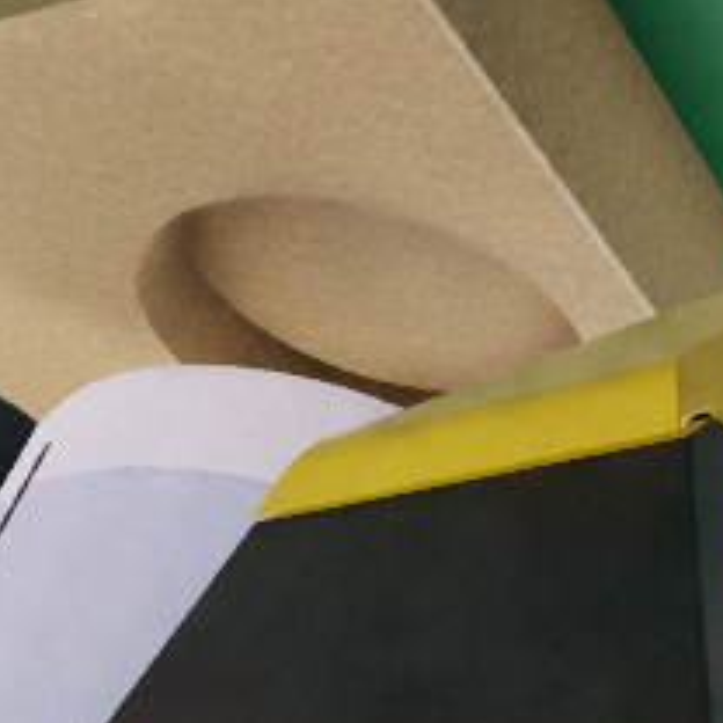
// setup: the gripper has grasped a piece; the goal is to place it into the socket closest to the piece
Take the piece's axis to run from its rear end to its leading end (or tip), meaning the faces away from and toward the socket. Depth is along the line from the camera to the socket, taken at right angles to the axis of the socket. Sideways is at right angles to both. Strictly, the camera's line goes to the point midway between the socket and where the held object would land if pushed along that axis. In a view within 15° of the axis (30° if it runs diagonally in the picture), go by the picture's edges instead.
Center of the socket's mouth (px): [367, 344]
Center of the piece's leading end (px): [297, 500]
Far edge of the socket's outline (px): [325, 443]
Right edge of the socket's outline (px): [581, 414]
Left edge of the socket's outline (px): [136, 267]
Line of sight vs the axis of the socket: 60°
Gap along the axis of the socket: 3.1 cm
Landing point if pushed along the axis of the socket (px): [378, 306]
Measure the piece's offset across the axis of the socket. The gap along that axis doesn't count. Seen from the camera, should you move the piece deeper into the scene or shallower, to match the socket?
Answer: Deeper
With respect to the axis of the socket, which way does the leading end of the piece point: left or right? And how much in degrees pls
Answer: Left, 1°
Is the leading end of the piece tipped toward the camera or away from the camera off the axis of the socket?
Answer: Away
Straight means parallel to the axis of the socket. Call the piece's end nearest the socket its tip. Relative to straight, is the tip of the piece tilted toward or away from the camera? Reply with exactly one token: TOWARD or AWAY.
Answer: AWAY
